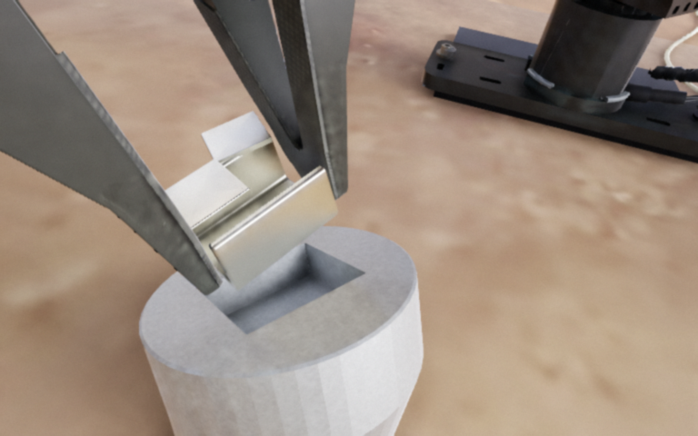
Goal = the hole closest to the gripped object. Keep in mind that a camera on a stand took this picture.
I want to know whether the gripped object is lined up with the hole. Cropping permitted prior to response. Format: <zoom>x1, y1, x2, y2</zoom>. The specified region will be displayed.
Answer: <zoom>110, 50, 410, 350</zoom>
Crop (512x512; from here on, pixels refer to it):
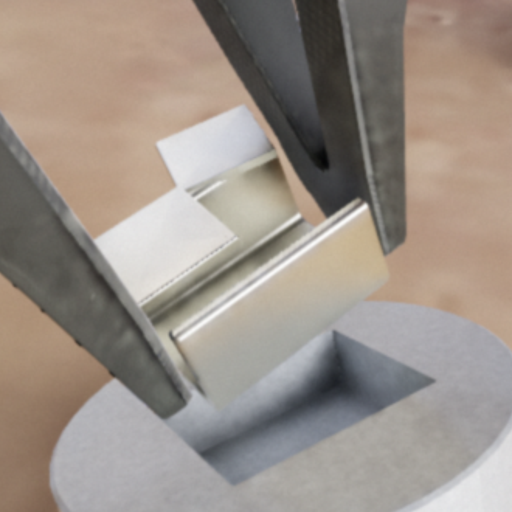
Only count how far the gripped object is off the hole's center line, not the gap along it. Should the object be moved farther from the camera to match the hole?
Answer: Yes
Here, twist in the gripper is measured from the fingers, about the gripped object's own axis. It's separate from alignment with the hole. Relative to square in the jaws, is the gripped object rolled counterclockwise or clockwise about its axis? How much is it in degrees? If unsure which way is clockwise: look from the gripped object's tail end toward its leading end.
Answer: 2° counterclockwise
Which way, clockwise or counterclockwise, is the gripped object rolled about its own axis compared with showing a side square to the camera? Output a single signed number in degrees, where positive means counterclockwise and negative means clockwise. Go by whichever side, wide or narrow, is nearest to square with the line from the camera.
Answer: 17
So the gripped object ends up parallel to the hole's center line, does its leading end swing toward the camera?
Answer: Yes
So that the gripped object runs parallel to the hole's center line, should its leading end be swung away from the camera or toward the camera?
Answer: Toward
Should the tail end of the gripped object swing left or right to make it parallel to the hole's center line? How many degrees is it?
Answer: 10° right
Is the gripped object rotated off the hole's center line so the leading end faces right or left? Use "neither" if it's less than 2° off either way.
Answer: Right
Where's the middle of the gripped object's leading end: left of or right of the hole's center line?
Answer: Left
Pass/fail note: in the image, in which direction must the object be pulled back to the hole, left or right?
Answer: Right
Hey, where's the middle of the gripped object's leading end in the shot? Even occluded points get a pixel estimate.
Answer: (266, 311)
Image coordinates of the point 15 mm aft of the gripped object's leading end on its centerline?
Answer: (232, 242)
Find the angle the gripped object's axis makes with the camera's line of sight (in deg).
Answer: 47
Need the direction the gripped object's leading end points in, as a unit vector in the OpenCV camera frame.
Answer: [0.19, 0.68, 0.70]
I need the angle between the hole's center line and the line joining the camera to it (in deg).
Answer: 62
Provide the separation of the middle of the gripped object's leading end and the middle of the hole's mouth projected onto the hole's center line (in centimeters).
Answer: 1.7
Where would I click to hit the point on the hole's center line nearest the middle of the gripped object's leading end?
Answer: (272, 304)
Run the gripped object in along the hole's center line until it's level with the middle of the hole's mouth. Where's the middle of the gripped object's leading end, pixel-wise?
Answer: (285, 403)
